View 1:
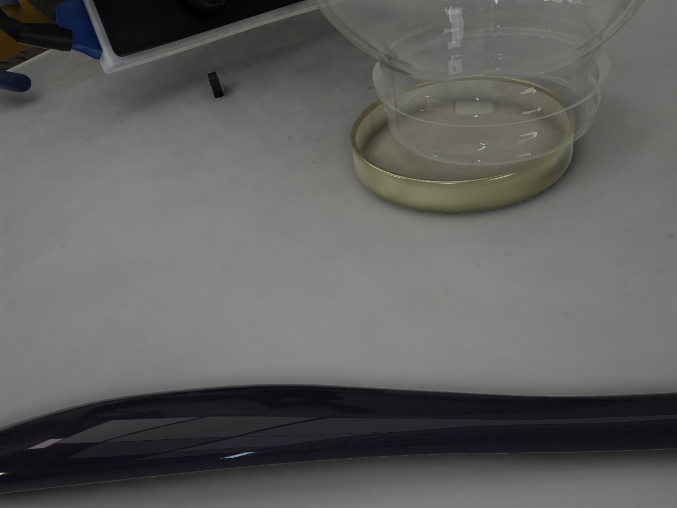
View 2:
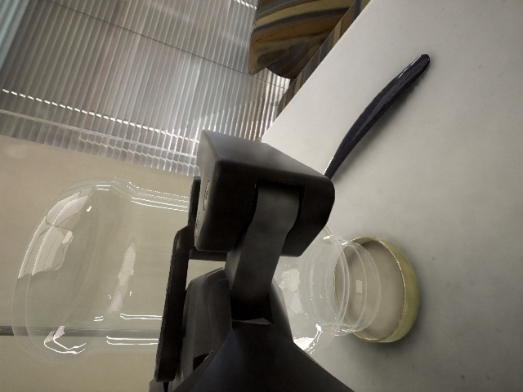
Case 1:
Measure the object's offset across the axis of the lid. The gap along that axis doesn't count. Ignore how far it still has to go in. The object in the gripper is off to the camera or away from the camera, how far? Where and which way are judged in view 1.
To the camera, 3 mm.
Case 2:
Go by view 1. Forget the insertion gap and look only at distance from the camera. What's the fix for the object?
Move it away from the camera.
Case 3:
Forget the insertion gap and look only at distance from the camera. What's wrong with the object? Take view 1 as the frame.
Too close to the camera.
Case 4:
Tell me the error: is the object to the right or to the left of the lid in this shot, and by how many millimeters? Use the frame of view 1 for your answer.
To the right, 9 millimeters
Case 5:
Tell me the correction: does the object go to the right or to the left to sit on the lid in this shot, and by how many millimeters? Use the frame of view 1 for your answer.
To the left, 9 millimeters
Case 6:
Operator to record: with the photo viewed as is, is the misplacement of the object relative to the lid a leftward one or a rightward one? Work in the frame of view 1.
Rightward
